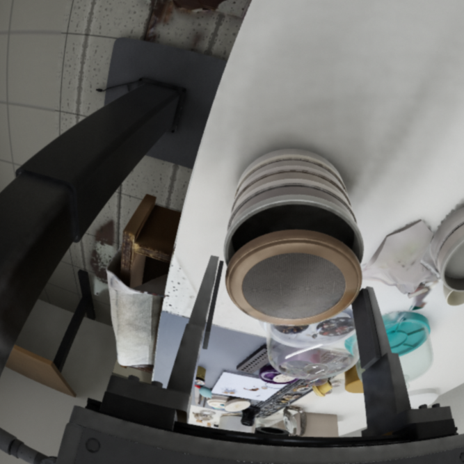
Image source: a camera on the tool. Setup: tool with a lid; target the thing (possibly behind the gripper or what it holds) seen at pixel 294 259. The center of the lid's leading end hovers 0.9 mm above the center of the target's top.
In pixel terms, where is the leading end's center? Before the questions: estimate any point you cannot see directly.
[293, 282]
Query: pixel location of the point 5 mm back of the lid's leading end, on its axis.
[294, 290]
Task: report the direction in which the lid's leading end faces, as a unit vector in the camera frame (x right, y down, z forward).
[0.05, -0.71, 0.70]
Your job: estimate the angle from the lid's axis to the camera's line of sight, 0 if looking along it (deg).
49°
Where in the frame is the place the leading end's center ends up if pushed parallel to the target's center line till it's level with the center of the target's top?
[293, 281]
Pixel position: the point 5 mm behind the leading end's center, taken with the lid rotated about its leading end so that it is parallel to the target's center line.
[294, 290]
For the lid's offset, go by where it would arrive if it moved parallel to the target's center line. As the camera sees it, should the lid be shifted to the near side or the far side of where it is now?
the near side
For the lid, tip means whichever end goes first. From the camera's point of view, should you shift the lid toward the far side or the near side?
The near side
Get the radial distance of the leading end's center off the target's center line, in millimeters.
16.1 mm
